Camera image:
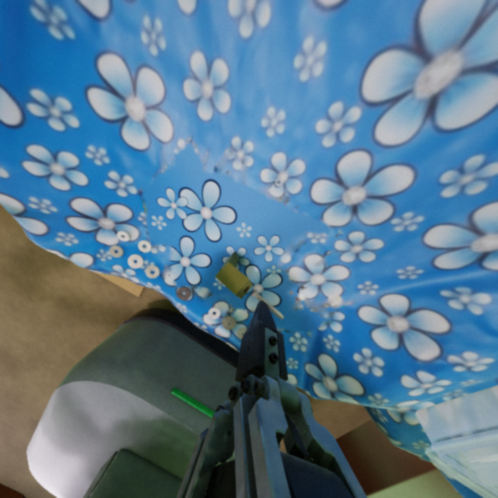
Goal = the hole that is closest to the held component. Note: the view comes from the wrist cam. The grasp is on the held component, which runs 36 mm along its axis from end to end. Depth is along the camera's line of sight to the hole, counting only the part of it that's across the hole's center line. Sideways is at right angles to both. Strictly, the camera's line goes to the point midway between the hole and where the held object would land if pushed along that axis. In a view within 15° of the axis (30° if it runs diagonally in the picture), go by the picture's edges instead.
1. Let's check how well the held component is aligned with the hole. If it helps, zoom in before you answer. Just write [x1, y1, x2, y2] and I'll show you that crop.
[220, 250, 320, 350]
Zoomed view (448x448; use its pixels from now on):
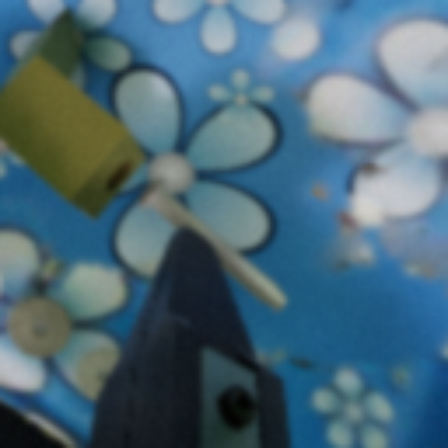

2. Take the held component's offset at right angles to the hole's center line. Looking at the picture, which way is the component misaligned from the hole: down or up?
Up

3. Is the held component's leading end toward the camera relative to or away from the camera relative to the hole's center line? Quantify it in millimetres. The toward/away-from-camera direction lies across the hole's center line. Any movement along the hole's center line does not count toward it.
Unclear from this view: somewhere between 13.0 mm toward and 1.0 mm toward. I'd look again from closer, or from another side.

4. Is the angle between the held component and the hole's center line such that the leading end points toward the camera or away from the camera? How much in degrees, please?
Toward, 15.7 degrees

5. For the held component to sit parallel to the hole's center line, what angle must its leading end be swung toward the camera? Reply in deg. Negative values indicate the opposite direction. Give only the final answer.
-15.7
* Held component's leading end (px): (146, 188)
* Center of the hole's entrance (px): (119, 175)
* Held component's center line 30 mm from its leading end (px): (259, 285)
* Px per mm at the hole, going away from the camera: 1.3
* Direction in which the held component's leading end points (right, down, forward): [-0.77, -0.62, 0.16]
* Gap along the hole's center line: 7.3 mm
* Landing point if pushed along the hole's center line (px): (121, 166)
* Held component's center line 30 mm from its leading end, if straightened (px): (263, 287)
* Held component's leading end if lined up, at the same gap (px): (144, 196)
